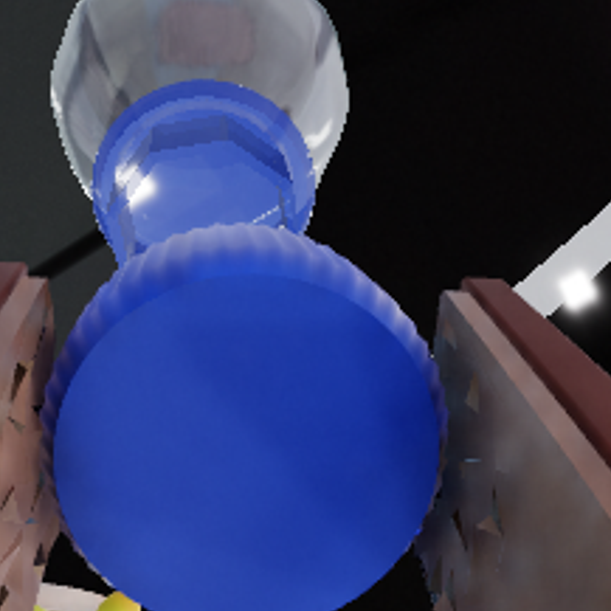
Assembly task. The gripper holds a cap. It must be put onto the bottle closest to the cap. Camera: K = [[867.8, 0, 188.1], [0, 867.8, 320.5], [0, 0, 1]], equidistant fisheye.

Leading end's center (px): (237, 398)
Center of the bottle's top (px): (205, 234)
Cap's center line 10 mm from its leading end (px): (243, 438)
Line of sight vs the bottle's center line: 22°
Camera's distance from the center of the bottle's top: 10.8 cm
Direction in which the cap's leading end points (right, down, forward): [0.01, -0.22, 0.98]
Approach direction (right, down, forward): [0.00, -0.47, 0.88]
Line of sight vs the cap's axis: 18°

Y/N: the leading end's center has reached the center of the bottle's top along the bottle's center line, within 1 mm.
No
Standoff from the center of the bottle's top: 37.2 mm
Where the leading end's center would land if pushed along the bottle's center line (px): (223, 234)
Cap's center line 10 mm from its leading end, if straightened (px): (243, 468)

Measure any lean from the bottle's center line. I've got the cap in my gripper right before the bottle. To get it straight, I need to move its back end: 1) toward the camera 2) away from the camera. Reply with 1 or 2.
2

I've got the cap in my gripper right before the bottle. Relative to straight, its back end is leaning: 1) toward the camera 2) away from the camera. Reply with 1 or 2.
1

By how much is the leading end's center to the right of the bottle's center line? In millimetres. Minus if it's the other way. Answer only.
2.3

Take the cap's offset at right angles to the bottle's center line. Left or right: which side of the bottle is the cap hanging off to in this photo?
right

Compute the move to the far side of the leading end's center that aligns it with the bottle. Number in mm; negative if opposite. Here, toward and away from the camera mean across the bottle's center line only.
-0.2
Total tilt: 15°
